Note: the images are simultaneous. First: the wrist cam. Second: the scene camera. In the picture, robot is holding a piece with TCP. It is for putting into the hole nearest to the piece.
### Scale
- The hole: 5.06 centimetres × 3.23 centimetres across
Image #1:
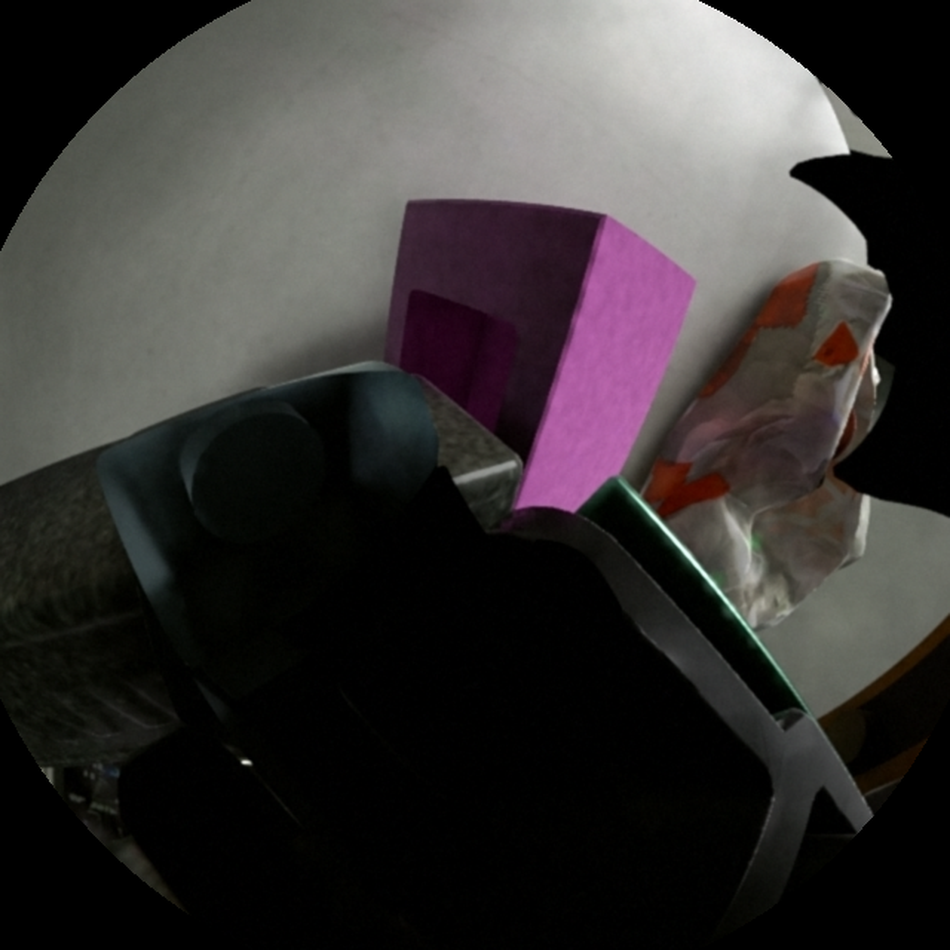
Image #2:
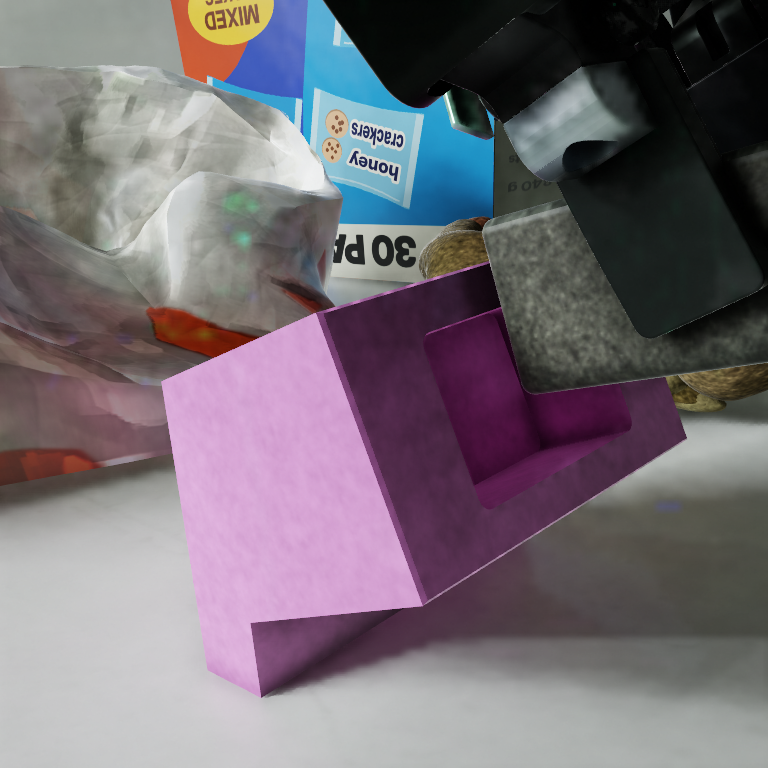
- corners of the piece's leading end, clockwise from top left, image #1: (422, 370), (533, 459), (477, 641), (412, 548)
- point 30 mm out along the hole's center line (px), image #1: (294, 455)
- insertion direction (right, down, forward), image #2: [-0.65, 0.22, 0.72]
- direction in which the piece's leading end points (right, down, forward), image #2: [-0.73, 0.12, 0.67]
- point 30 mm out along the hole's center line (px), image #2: (674, 346)
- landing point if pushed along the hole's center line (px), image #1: (472, 511)
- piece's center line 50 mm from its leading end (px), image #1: (194, 603)
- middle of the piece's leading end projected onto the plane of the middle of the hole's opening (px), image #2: (545, 292)
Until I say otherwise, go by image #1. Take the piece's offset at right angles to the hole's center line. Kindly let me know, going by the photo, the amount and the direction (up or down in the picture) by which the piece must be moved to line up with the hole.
Up, 19.9 mm
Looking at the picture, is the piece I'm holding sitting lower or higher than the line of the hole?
lower
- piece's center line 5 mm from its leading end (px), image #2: (590, 279)
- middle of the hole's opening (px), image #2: (536, 385)
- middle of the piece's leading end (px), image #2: (568, 284)
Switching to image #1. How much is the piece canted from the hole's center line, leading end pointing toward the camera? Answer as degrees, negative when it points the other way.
8
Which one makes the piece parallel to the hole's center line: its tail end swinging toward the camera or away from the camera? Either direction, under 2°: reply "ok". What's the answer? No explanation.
toward
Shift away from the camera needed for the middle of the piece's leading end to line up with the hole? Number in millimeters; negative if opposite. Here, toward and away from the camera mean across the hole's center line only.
3.0
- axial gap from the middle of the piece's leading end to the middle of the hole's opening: 5.5 mm
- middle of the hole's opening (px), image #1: (435, 421)
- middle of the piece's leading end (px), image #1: (450, 520)
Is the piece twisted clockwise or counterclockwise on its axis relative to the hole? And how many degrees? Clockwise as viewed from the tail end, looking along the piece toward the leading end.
counterclockwise, 1°
